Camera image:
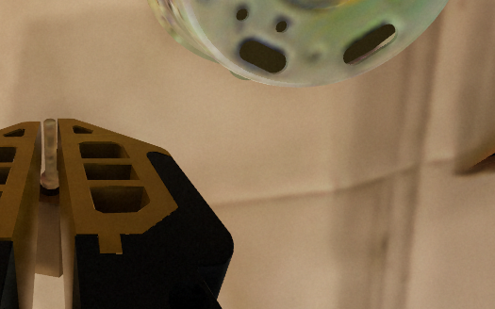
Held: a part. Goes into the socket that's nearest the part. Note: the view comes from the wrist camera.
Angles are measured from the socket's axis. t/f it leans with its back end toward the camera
true
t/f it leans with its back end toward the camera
true
